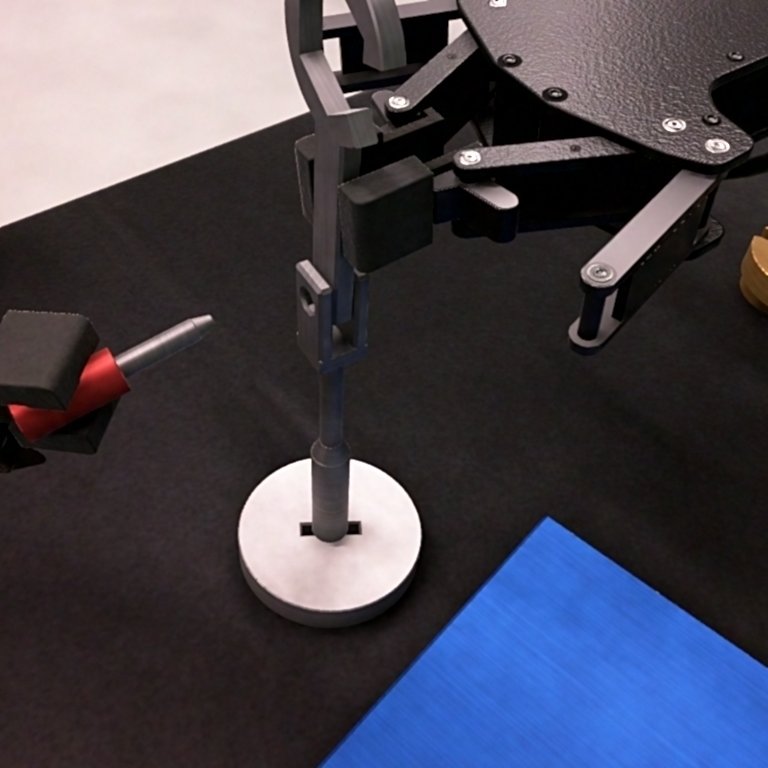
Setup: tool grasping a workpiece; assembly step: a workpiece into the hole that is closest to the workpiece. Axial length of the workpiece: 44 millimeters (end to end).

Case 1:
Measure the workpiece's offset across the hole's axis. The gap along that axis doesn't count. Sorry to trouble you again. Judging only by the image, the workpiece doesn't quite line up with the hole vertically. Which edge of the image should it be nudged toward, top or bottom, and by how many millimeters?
Bottom, 3 mm

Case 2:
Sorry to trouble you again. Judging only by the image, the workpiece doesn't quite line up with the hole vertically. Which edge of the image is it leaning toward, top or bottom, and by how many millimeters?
Top, 3 mm

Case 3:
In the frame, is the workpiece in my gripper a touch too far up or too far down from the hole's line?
up

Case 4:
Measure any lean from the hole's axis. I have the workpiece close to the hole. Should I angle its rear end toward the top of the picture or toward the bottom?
Top

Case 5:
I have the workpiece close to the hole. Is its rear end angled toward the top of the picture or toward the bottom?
Bottom

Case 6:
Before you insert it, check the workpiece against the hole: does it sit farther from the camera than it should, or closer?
Closer

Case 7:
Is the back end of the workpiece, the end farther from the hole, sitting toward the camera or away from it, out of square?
Away from it

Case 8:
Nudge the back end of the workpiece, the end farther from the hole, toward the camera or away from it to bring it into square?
Toward the camera

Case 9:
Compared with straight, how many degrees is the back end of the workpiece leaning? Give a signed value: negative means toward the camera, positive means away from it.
+6°
